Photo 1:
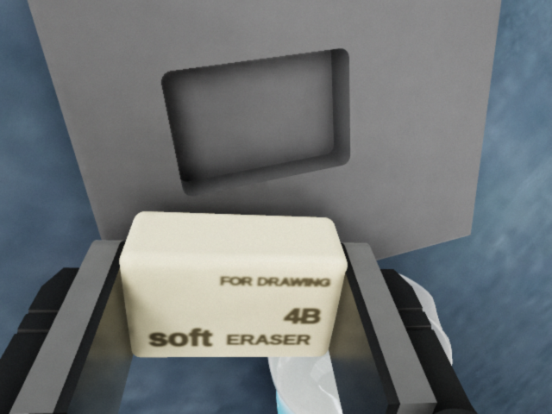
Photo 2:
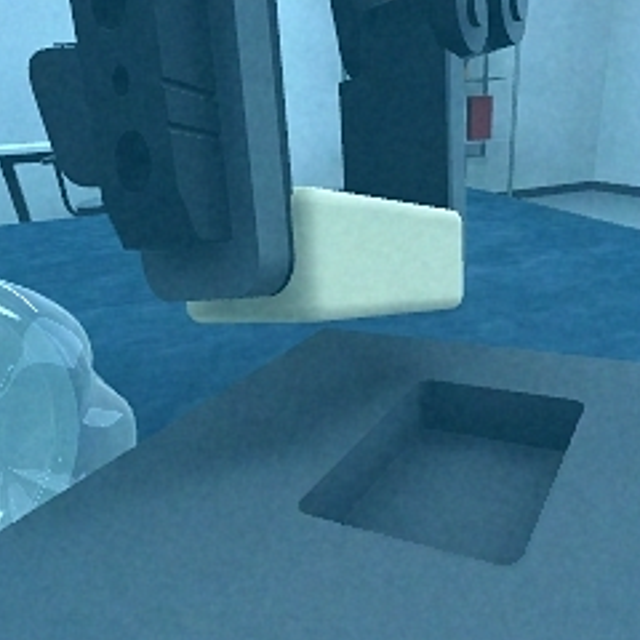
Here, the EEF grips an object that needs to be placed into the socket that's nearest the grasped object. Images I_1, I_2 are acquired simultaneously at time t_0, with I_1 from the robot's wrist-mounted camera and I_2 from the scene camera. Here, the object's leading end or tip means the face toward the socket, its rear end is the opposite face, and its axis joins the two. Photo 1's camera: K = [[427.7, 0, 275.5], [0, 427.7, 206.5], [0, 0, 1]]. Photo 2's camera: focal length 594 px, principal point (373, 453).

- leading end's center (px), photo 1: (234, 260)
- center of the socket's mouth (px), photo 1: (265, 123)
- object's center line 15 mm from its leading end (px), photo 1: (234, 311)
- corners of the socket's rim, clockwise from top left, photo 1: (159, 72), (349, 47), (350, 163), (184, 198)
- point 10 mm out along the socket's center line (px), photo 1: (280, 134)
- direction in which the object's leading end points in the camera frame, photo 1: [-0.08, -0.53, 0.84]
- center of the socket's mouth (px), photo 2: (456, 449)
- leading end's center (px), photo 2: (336, 315)
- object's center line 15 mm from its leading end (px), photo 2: (330, 216)
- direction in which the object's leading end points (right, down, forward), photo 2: [0.04, 0.96, 0.26]
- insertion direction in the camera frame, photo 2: [0.06, 0.86, 0.51]
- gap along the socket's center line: 12.4 mm
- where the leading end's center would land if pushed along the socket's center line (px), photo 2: (343, 385)
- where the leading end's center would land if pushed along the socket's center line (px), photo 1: (223, 235)

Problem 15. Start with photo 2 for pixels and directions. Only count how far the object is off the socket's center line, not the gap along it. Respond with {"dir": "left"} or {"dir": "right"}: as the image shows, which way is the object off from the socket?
{"dir": "left"}

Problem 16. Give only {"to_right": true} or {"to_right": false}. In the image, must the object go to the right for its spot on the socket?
{"to_right": true}

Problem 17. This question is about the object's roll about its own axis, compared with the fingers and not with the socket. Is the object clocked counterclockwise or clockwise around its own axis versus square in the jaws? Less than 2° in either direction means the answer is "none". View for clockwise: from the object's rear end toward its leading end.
none

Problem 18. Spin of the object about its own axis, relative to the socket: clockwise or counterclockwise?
clockwise

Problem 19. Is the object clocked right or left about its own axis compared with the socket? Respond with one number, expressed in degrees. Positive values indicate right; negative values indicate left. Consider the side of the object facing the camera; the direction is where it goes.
-9

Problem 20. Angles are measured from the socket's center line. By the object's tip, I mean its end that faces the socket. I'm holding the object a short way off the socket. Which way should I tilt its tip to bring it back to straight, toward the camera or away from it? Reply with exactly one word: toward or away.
away

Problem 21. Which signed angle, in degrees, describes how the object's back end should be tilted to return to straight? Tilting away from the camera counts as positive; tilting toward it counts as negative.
-15°

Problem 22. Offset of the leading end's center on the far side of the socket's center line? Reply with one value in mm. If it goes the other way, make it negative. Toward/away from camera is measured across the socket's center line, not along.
23.2

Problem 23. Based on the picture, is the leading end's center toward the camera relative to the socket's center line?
no
